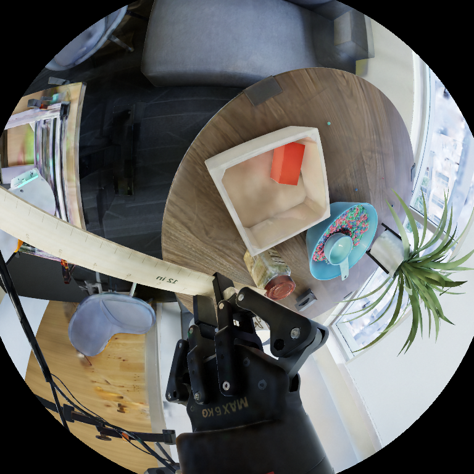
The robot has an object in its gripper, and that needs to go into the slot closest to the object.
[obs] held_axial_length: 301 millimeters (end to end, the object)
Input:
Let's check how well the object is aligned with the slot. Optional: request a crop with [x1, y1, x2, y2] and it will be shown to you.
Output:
[220, 260, 320, 360]
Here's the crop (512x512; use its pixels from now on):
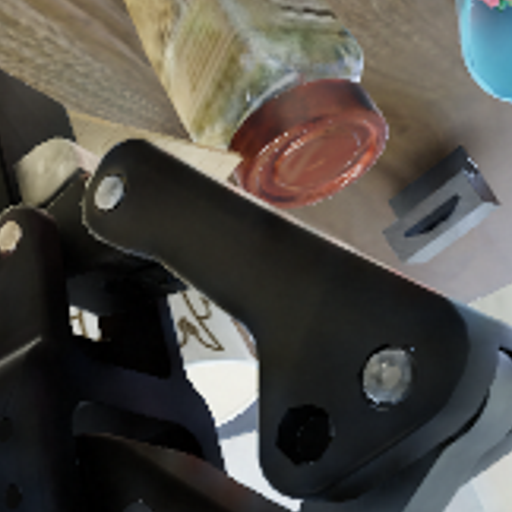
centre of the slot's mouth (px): [433, 219]
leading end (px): [200, 191]
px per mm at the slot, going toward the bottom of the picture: 2.0
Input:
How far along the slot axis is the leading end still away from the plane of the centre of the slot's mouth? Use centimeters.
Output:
Hard to tell from this far: about 21.80 to 26.60 cm. A closer look would settle it.
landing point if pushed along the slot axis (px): [437, 220]
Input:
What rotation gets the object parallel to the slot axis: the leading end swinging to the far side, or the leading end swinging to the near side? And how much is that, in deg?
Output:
Unclear from this view: probably between 26° to the near side and 20° to the far side. A closer look or another angle would help.
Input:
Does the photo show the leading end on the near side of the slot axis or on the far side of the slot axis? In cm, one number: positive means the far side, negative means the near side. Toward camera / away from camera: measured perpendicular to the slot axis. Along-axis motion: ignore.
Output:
-0.19
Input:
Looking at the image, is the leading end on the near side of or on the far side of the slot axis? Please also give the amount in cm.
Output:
0.19 cm to the near side
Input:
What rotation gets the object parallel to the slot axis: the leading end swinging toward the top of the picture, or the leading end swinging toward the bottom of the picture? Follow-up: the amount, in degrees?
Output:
Unclear from this view: somewhere between 31° up and 16° down. A closer look or another angle would help.
